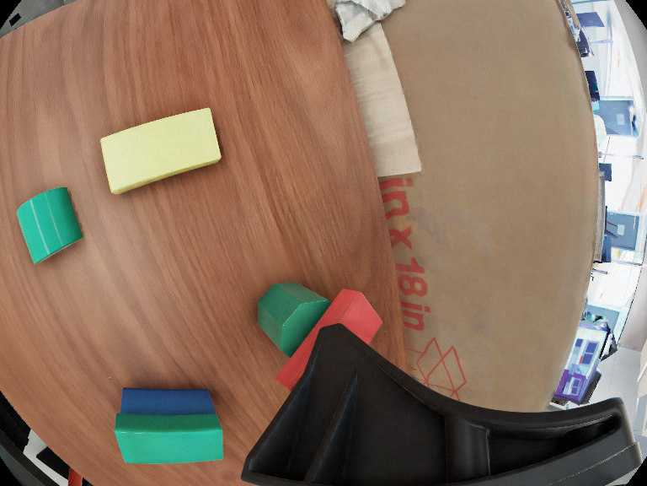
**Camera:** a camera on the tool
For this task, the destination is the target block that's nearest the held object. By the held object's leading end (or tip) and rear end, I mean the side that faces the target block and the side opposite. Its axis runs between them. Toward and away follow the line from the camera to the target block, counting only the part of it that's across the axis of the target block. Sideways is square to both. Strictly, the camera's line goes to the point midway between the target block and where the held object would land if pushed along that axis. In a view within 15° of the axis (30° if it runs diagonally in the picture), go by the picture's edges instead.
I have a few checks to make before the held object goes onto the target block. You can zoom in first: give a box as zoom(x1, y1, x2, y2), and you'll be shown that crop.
zoom(240, 260, 390, 410)
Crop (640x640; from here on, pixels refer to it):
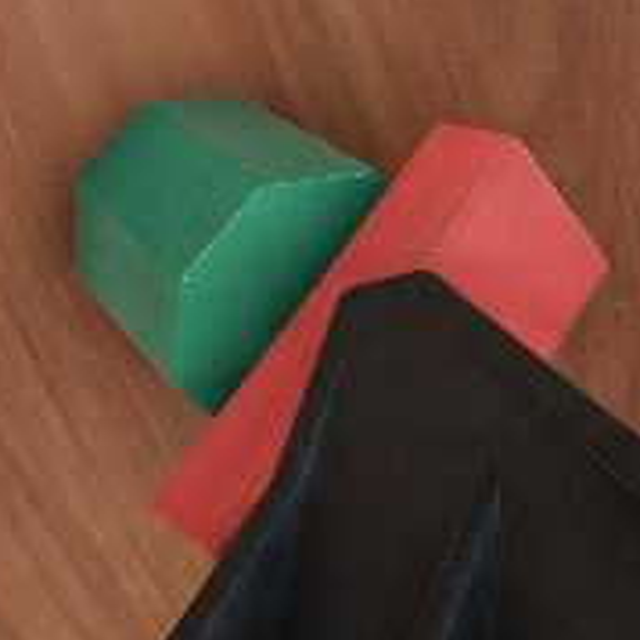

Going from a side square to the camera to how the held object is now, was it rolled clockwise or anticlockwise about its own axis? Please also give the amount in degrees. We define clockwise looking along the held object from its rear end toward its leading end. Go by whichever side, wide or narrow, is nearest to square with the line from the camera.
13 degrees clockwise

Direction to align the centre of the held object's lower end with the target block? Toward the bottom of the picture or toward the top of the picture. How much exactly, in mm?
1.6 mm up

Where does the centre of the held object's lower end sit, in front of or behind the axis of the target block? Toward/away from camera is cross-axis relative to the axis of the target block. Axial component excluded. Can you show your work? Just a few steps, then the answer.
Leading end at (359, 366), target block at (313, 313)
Gap along the axis ≈ 6.9 mm
Pushed straight on, it lands at (332, 344)
Its miss has a component of 34.5 px away from the viewer
Scale that way ≈ 5.79 px/mm
Offset = 34.5 / 5.79 = 6.0 mm
=> Behind

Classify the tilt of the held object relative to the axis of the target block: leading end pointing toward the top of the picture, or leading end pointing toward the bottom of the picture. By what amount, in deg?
9 degrees down

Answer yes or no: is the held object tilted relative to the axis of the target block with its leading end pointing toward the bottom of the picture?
Yes
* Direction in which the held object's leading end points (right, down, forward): [-0.62, -0.01, 0.78]
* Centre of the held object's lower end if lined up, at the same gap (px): (340, 334)
